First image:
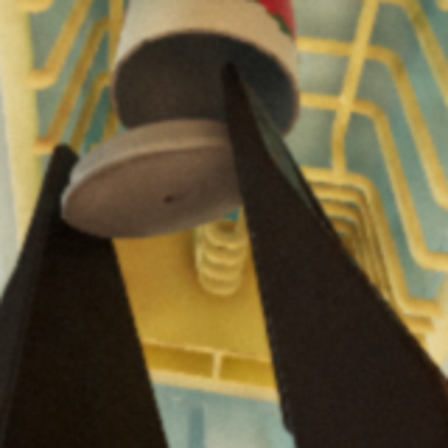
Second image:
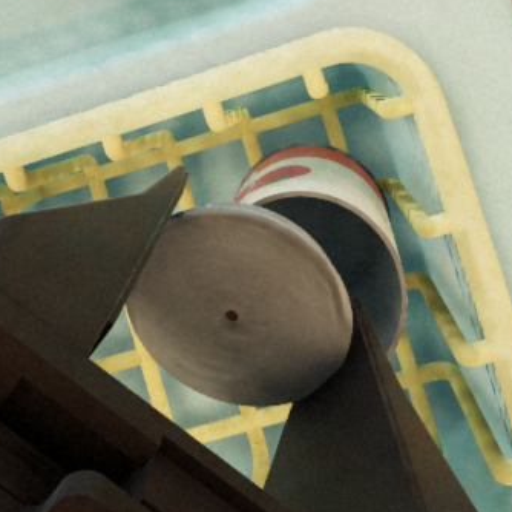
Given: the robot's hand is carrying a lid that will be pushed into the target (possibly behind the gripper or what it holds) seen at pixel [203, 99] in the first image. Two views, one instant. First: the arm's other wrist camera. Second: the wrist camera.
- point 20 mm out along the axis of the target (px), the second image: (301, 332)

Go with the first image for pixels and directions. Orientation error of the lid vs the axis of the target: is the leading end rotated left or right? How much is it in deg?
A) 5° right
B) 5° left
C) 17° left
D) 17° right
C
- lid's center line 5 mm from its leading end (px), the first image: (166, 186)

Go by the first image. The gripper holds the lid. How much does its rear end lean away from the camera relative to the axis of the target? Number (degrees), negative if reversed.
13

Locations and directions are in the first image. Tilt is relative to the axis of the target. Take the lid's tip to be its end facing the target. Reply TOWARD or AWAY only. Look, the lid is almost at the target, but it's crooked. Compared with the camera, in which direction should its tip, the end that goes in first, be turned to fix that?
AWAY
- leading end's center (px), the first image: (162, 164)

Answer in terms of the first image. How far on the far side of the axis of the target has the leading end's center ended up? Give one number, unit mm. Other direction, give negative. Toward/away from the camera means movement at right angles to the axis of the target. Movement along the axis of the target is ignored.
11

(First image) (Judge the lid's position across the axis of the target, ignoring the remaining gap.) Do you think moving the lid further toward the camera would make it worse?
No
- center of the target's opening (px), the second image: (303, 294)
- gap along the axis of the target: 11 mm
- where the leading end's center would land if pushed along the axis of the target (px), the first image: (167, 126)

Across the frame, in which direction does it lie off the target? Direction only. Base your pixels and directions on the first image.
left

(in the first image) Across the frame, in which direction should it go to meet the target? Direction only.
right
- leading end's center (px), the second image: (241, 289)
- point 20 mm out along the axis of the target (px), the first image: (197, 175)
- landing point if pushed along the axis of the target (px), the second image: (246, 271)
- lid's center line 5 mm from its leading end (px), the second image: (236, 306)

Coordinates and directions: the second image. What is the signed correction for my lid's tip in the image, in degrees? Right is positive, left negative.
-4°

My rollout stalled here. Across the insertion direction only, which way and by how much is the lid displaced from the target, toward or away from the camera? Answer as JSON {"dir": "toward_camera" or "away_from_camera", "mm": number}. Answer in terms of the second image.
{"dir": "toward_camera", "mm": 2}

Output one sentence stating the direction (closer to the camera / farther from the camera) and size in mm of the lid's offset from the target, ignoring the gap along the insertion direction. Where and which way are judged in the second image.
The lid is 2 mm closer to the camera.
